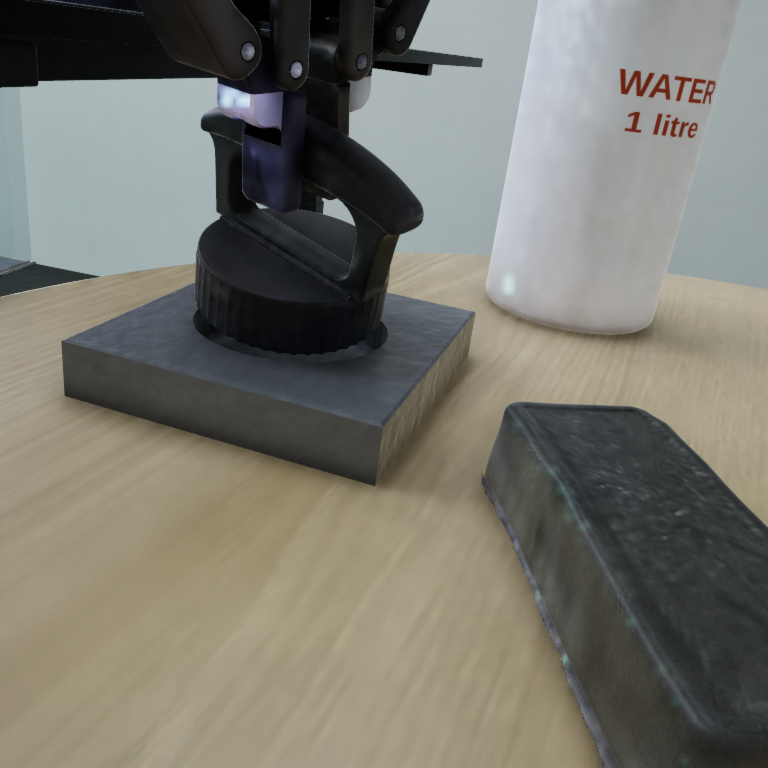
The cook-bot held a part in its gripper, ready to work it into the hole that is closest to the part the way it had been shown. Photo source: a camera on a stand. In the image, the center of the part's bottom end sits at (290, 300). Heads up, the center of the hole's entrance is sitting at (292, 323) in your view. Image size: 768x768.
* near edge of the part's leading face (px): (285, 355)
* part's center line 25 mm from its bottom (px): (296, 240)
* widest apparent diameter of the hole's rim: 195 px
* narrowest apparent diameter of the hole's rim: 68 px
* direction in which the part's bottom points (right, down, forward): [-0.16, 0.78, 0.61]
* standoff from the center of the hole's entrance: 9 mm
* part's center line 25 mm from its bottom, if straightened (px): (294, 234)
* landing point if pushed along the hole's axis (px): (288, 323)
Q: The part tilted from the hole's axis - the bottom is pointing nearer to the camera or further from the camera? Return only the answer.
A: further
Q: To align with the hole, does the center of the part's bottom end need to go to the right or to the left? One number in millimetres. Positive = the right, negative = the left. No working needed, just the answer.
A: 1
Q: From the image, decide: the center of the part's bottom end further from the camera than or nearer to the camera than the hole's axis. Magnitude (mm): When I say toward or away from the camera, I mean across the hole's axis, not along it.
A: 1 mm nearer
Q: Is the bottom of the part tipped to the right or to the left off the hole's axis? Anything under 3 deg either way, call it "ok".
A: ok
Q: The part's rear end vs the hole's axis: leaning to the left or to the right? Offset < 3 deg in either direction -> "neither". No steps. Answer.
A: neither
